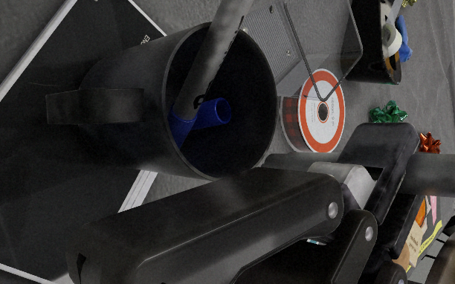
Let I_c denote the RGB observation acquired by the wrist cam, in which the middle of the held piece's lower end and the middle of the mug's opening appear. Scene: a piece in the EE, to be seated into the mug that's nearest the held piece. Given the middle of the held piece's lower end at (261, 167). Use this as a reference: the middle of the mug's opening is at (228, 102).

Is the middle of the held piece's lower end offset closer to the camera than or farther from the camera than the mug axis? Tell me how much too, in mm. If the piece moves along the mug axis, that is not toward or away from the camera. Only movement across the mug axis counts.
Closer, 4.6 mm

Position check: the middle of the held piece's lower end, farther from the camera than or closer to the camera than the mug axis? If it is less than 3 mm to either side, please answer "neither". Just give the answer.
Closer

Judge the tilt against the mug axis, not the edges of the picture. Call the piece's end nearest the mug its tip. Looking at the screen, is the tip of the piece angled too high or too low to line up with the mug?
Too low

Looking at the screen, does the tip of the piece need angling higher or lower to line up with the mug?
Higher

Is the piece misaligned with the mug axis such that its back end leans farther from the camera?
No

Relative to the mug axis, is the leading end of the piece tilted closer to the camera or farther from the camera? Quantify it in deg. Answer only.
Farther, 3.8°

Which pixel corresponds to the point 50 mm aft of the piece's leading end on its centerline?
(359, 171)

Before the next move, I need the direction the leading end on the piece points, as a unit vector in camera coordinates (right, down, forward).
[-0.66, 0.03, 0.75]

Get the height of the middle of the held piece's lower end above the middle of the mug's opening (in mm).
26.7 mm

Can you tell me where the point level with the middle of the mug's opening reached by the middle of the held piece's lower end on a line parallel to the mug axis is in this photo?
(222, 163)

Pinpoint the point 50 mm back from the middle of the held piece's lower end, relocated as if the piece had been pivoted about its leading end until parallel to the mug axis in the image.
(364, 175)
